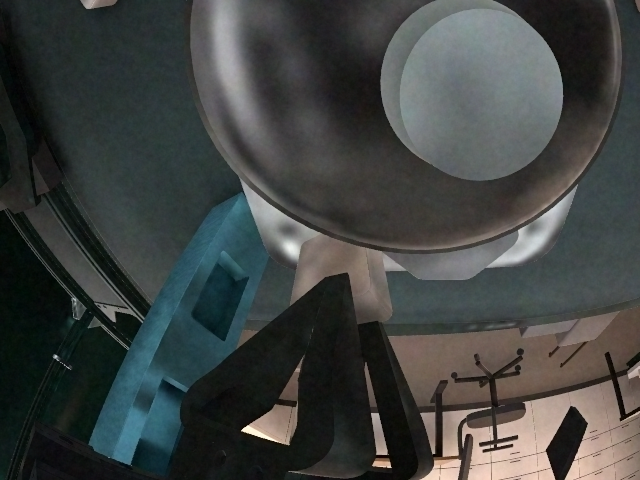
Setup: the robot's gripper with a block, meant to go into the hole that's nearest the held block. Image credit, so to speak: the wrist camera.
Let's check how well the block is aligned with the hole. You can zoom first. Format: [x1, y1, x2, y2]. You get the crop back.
[160, 150, 490, 480]
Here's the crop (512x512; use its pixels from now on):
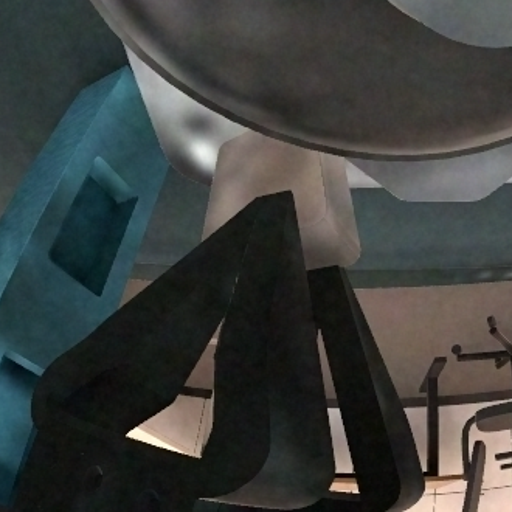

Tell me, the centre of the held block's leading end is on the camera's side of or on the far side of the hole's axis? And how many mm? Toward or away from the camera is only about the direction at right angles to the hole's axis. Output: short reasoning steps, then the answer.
Leading end at (229, 211), hole at (97, 223)
Gap along the axis ≈ 44.6 mm
Pushed straight in, it lands at (126, 235)
Its miss has a component of 25.0 px away from the camera
Scale that way ≈ 2.02 px/mm
Offset = 25.0 / 2.02 = 12.4 mm
So: 12.4 mm to the far side

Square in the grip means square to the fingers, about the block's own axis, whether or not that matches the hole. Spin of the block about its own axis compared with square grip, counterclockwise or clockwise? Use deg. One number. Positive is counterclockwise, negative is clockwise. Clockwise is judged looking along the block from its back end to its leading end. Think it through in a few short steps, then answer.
Across its leading end, its midline runs from (221, 267) to (236, 164)
Square in the fingers, that would run from (220, 266) to (237, 165)
So it's rolled about 1° counterclockwise
So: 1

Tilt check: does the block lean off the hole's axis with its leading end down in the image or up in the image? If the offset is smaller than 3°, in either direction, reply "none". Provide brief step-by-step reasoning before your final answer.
Leading end at (229, 211)
30 mm back along its center line: (317, 181)
If it were straight, that would be at (320, 188)
The difference has a component of 6.7 px up in the image
At about 3.61 px/mm, that's 6.7 / 3.61 = 1.9 mm
Its back end leans asin(1.9 / 30) = 4° that way, so its leading end points down in the image
So: Down

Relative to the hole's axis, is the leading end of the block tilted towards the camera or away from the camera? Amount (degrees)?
0°

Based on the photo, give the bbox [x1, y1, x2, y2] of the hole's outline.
[46, 153, 139, 298]

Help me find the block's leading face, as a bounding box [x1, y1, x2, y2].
[196, 144, 253, 284]

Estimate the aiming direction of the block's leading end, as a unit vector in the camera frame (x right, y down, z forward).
[-0.83, 0.34, 0.43]

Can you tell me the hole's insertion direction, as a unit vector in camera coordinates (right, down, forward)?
[-0.85, 0.29, 0.44]
